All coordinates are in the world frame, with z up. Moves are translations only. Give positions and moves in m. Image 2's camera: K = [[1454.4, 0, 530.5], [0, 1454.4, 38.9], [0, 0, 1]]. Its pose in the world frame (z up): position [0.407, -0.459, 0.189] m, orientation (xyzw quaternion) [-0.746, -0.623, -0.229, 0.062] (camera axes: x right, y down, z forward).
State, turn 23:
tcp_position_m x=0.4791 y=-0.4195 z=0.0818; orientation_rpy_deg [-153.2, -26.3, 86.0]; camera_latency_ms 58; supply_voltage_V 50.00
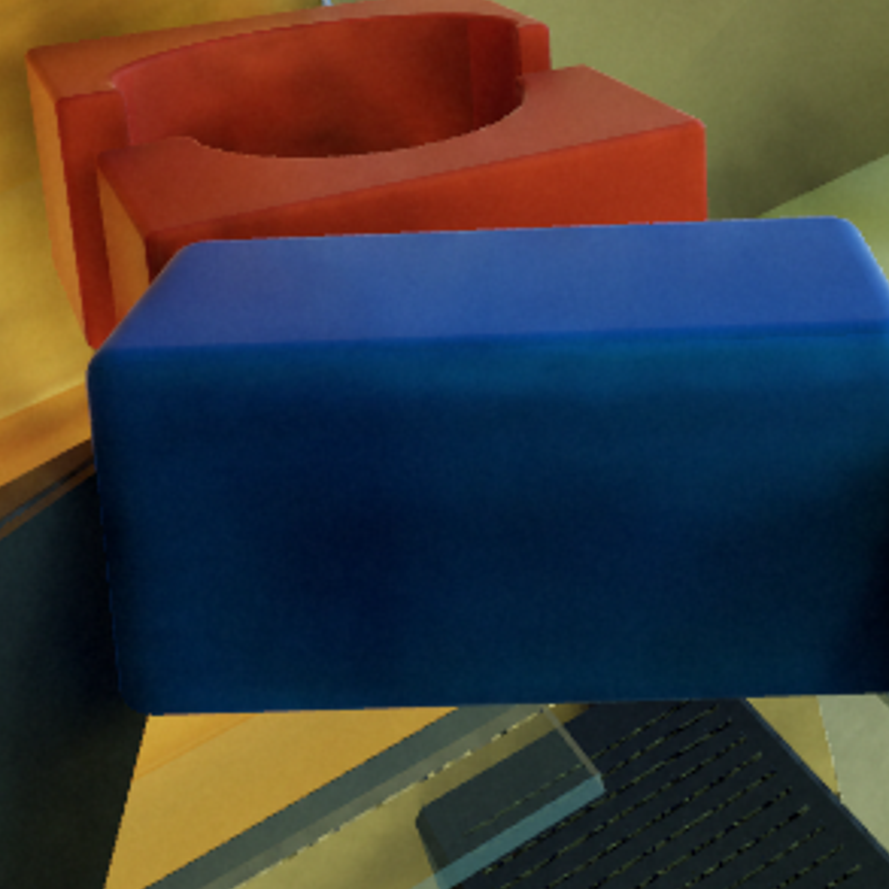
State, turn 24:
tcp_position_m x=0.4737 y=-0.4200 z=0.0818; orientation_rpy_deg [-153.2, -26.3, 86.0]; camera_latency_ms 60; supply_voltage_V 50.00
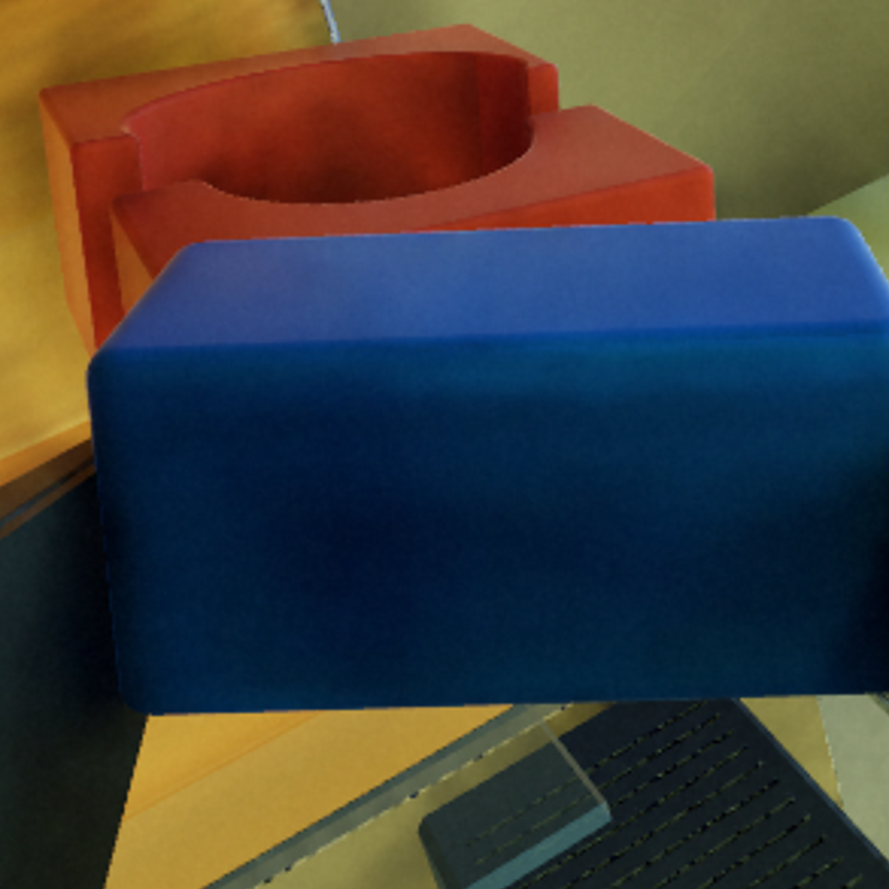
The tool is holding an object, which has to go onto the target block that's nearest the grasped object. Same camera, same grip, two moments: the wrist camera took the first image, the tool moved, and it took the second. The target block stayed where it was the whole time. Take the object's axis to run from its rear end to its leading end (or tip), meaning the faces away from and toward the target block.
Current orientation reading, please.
[-153.2, -26.3, 86.0]
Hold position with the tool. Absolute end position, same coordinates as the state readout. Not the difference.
x=0.4737 y=-0.4200 z=0.0818
